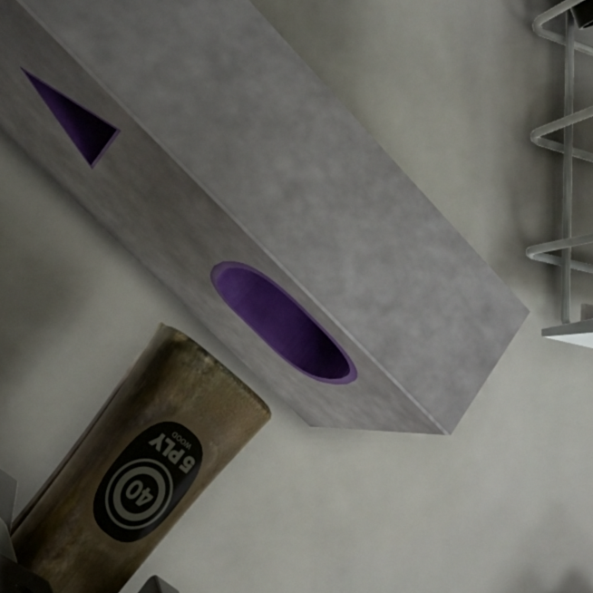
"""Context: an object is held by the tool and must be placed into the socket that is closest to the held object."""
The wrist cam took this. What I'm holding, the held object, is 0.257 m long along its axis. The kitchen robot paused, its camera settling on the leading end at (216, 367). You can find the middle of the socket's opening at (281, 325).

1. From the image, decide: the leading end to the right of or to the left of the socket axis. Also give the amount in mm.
Left, 5.6 mm

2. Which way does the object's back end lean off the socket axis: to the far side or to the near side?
Far side

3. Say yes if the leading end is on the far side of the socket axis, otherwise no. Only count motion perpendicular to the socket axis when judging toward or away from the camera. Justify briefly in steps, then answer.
Leading end at (216, 367), socket at (281, 325)
Gap along the axis ≈ 20.0 mm
Pushed straight in, it lands at (268, 304)
Its miss has a component of 7.9 px to the near side
Scale that way ≈ 1.47 px/mm
Offset = 7.9 / 1.47 = 5.4 mm
So: No

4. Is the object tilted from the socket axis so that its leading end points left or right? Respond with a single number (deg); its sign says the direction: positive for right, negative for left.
0
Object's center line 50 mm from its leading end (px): (67, 548)
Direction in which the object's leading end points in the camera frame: [0.62, -0.74, 0.28]
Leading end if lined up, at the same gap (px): (231, 387)
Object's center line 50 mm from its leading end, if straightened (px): (65, 550)
